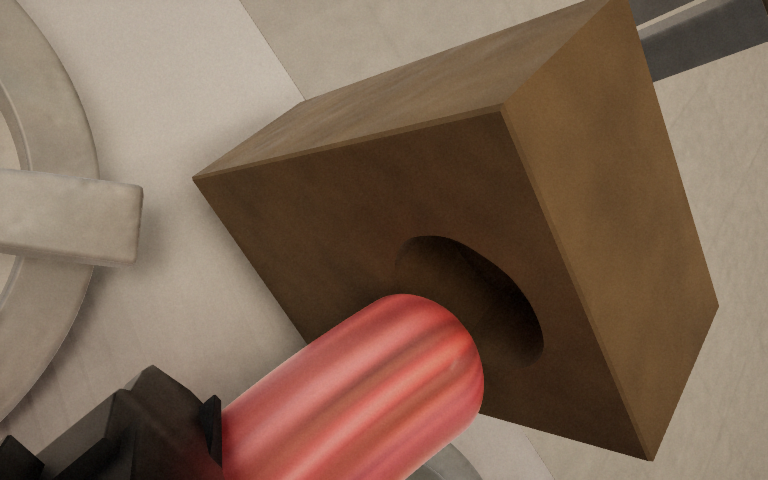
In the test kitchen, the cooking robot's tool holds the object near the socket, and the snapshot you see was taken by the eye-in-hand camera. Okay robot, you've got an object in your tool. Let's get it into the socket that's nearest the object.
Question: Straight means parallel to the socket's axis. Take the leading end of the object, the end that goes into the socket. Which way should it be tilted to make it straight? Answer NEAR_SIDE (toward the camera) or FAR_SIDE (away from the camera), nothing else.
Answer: FAR_SIDE
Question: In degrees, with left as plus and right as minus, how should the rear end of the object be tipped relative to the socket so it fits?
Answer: -4°
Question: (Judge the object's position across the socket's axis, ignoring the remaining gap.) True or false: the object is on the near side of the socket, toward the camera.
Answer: False
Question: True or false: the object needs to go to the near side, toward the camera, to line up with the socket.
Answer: True
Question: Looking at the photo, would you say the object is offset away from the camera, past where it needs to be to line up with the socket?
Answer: Yes
